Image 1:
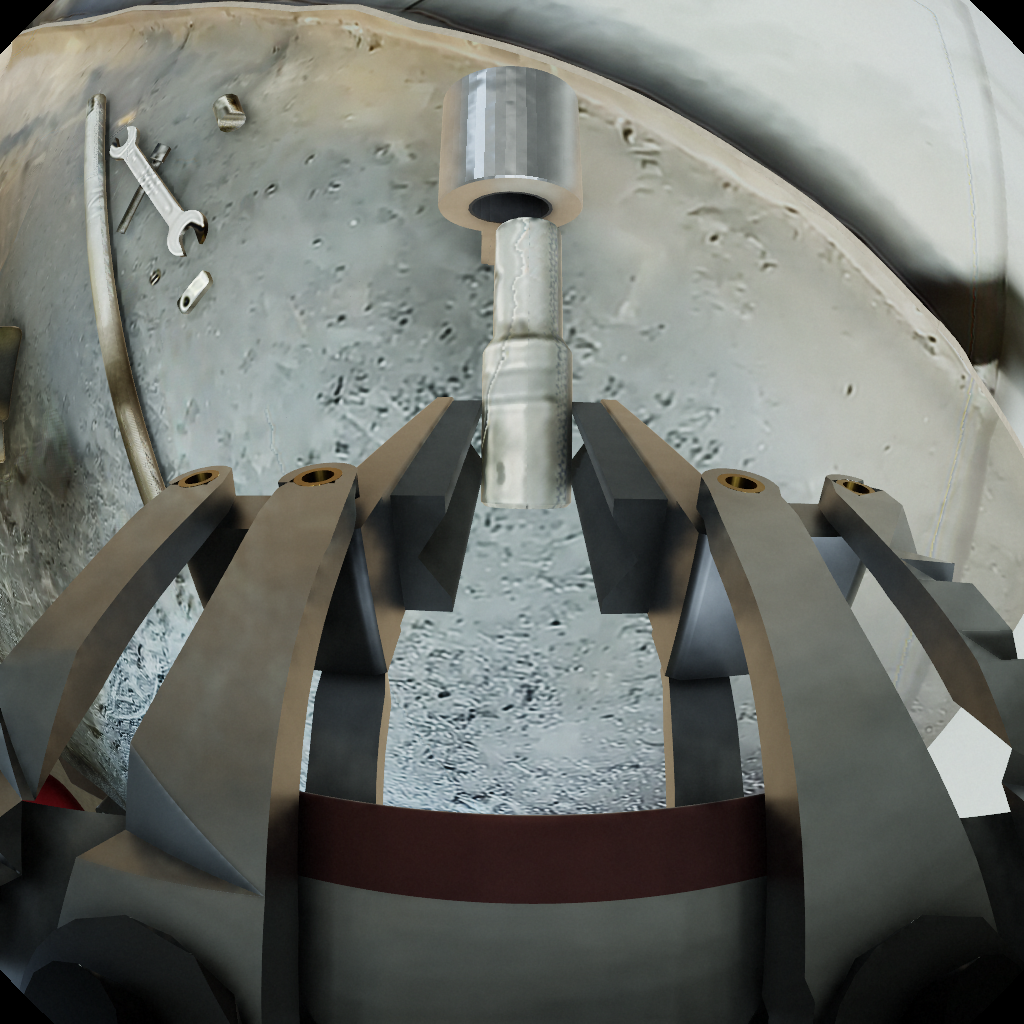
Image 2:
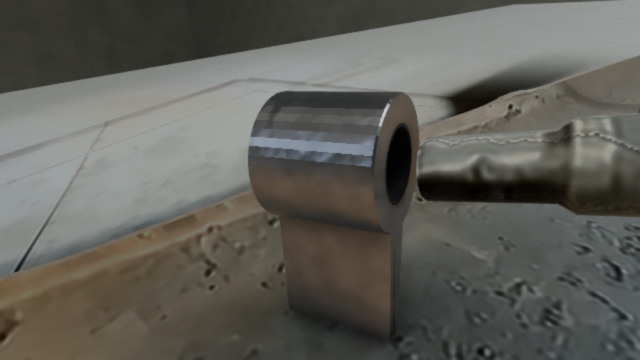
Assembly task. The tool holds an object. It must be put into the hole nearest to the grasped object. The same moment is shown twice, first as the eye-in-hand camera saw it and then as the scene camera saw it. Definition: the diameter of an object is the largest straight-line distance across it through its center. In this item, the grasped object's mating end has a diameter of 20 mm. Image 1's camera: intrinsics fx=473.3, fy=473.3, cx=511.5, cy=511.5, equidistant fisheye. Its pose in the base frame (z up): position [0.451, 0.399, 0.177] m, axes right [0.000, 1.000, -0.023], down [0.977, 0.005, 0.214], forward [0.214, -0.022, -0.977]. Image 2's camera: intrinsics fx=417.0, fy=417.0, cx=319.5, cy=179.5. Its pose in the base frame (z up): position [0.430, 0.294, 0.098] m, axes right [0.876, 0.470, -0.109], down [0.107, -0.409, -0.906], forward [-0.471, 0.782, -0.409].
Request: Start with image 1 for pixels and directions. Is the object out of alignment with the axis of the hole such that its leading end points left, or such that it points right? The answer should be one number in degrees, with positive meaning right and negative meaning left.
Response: 0.5
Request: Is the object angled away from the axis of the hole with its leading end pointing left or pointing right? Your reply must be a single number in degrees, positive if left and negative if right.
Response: -0.5
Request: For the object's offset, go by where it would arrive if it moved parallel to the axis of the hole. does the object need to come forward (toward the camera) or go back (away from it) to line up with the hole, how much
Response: forward, 3 mm
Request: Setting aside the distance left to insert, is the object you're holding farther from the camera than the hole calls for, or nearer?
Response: Farther
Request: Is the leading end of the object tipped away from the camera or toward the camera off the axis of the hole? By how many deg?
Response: Away, 7.2°
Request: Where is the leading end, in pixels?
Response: [528, 232]
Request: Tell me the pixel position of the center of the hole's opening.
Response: [510, 208]
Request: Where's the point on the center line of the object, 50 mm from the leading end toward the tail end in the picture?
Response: [527, 407]
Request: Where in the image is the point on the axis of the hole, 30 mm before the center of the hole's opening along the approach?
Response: [510, 311]
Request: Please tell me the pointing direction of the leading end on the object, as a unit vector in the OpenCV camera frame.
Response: [0.01, -1.00, -0.09]
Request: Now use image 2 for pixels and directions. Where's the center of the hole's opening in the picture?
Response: [399, 164]
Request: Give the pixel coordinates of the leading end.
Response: [426, 169]
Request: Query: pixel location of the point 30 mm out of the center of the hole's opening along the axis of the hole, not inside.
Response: [519, 175]
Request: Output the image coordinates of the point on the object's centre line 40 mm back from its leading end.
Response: [597, 166]
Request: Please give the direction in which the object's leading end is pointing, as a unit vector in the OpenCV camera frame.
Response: [-0.85, 0.00, 0.52]
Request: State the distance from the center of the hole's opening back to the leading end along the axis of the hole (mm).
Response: 6 mm
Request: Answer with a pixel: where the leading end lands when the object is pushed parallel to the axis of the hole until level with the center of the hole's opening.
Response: [405, 167]
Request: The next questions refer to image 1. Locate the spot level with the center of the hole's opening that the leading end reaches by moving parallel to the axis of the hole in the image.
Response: [528, 212]
